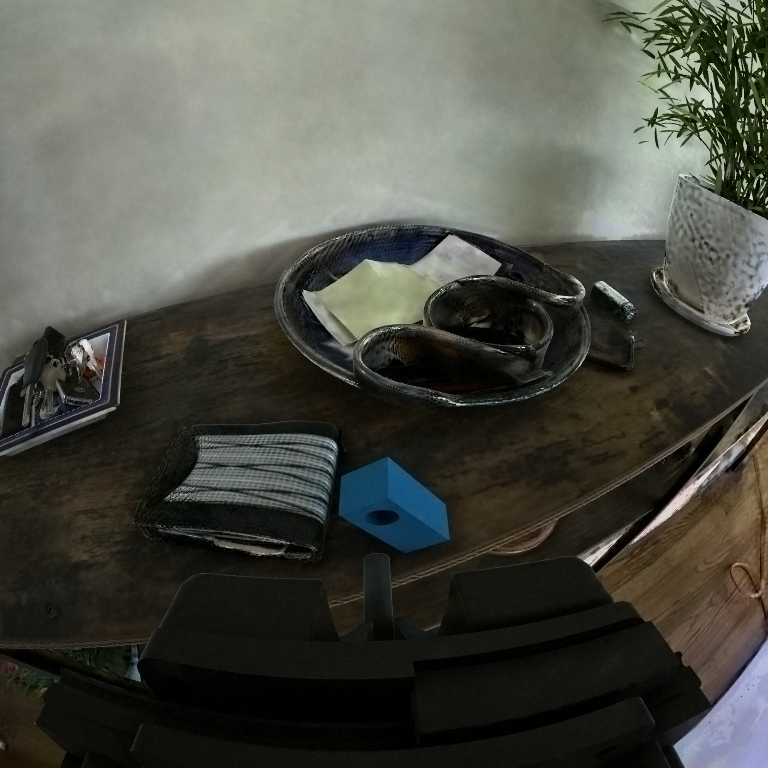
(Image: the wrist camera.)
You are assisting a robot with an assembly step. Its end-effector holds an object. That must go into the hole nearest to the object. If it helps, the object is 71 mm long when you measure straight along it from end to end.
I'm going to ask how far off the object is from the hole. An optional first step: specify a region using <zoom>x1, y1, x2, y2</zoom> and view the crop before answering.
<zoom>260, 450, 460, 650</zoom>
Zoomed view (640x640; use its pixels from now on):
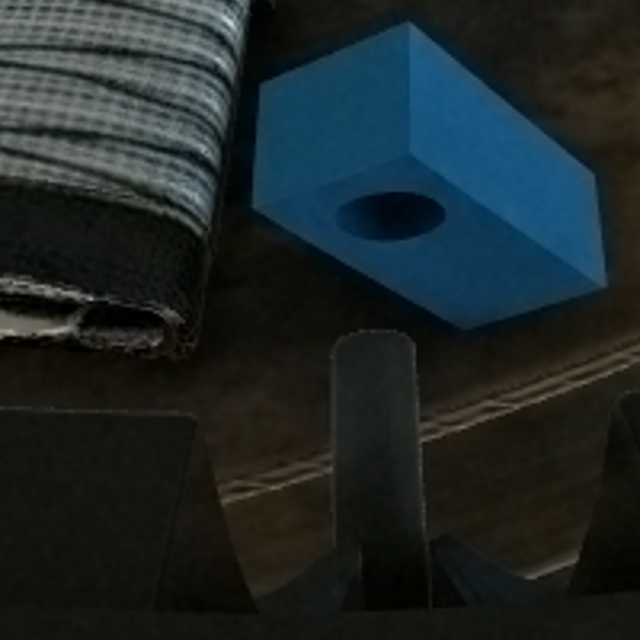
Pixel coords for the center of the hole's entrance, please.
[389, 217]
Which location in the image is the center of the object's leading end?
[372, 338]
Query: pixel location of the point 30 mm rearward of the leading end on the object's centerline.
[380, 550]
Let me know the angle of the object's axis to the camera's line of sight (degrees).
70 degrees
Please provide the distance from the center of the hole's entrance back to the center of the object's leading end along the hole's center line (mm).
19 mm
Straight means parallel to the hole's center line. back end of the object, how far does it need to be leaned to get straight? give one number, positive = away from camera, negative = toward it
-3°
